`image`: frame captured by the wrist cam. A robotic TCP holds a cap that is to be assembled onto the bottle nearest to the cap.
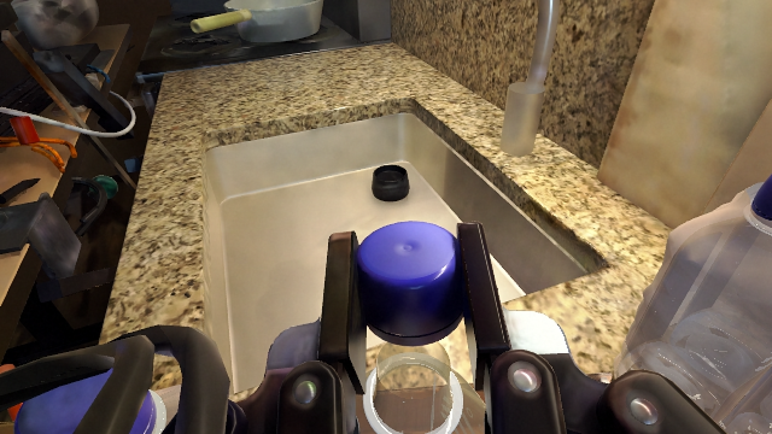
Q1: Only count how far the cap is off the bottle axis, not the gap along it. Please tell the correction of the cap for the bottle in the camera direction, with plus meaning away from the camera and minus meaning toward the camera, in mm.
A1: -5.7 mm
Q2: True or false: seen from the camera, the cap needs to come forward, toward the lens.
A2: True
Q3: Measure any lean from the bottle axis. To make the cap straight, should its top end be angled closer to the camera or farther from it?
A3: It should be angled closer to the camera.
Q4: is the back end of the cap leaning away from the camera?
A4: yes
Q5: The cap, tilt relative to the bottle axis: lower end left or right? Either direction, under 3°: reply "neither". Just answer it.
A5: Right
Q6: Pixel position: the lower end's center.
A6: x=413, y=307
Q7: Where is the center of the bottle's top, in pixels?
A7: x=413, y=363
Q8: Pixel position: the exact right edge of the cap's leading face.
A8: x=465, y=305
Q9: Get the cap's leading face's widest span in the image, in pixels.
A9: 102
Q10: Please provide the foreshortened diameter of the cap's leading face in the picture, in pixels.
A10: 75
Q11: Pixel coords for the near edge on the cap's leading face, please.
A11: x=412, y=348
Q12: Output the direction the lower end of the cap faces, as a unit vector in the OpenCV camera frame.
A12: [0.10, 0.84, 0.54]
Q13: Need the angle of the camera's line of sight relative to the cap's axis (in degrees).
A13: 45
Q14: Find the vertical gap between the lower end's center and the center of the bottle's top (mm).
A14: 19.1
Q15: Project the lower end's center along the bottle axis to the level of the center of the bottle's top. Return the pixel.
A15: x=413, y=347
